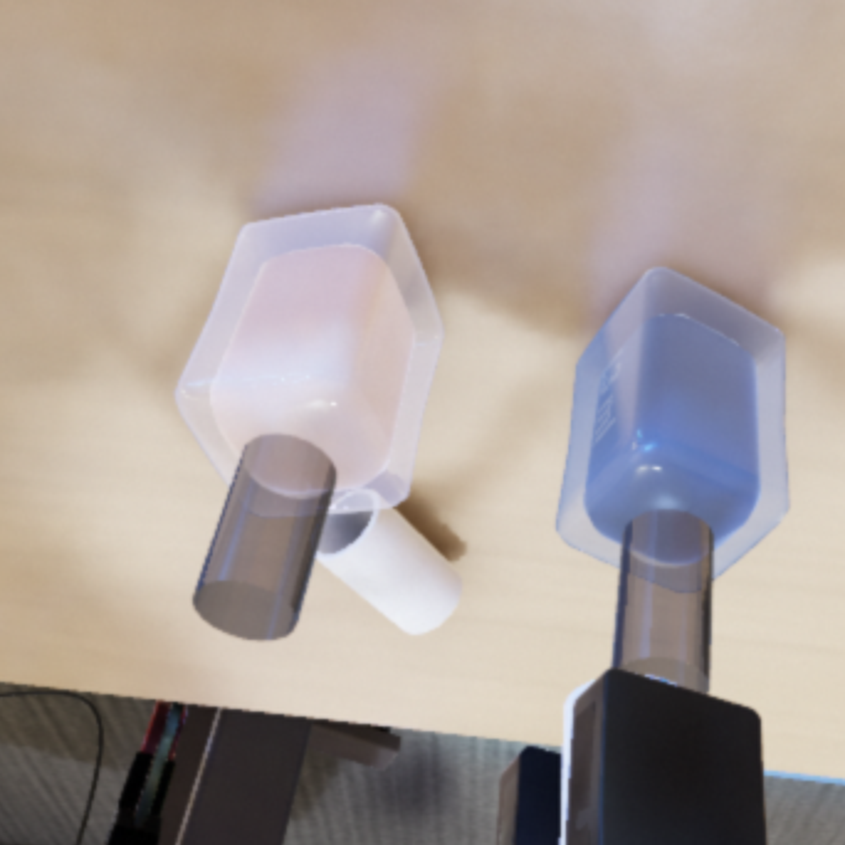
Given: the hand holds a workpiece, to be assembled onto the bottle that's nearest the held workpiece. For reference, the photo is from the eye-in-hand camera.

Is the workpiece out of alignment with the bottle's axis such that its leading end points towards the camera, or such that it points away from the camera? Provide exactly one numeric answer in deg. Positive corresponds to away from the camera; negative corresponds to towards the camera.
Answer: 0
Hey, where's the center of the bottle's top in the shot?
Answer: (660, 685)
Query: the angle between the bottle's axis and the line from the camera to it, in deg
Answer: 57
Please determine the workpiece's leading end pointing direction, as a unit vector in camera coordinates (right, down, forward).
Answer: [0.03, -0.82, 0.57]
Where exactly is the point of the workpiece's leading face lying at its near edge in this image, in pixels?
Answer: (631, 673)
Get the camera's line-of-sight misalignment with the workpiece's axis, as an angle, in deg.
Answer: 59
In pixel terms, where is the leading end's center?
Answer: (630, 709)
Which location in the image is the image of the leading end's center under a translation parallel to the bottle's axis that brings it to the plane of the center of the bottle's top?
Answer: (631, 684)
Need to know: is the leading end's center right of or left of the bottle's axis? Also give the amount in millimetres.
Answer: 3.7 mm left
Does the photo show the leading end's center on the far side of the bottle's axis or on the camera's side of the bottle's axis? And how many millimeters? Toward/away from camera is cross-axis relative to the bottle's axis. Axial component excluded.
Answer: 0.4 mm to the far side
